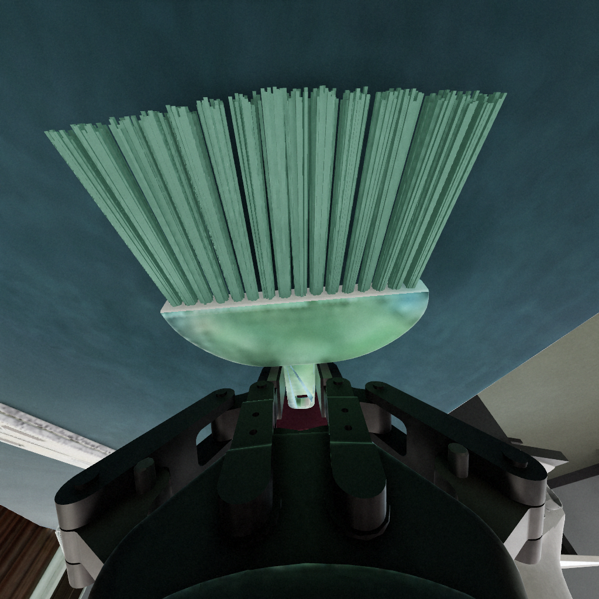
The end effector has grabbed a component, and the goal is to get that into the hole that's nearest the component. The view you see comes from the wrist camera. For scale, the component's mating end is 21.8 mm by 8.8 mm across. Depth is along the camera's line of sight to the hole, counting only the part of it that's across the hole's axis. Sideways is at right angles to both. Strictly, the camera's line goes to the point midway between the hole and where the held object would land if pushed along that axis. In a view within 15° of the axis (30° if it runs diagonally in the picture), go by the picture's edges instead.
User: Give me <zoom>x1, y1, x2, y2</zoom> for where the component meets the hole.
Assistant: <zoom>230, 310, 400, 480</zoom>
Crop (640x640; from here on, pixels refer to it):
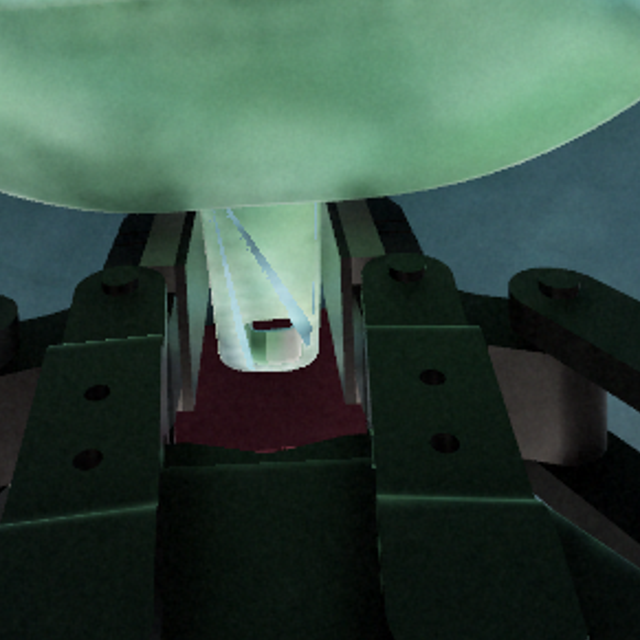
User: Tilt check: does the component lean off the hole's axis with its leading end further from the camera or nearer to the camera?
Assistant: further
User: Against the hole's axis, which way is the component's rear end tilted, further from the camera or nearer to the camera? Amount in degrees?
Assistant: nearer, 11°
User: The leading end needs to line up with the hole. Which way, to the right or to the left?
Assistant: left
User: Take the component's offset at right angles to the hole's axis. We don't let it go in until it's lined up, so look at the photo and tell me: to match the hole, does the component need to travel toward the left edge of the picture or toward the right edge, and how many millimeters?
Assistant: Toward the left edge, 17.0 mm
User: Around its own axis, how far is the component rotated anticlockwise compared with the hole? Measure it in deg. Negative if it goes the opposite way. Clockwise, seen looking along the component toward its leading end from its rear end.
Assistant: 1
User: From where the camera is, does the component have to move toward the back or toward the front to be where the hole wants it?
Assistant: front
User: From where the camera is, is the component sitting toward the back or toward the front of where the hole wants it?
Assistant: back
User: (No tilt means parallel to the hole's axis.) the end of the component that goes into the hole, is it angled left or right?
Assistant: left
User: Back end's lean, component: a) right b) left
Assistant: a
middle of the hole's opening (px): (250, 482)
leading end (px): (270, 353)
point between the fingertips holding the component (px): (263, 241)
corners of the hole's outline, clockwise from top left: (199, 458), (302, 445), (306, 507), (196, 520)
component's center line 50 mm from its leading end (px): (265, 242)
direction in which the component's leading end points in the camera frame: [0.03, 0.74, 0.67]
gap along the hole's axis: 35.5 mm
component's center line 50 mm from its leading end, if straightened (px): (214, 222)
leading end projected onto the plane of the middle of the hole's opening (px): (301, 424)
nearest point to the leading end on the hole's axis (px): (213, 414)
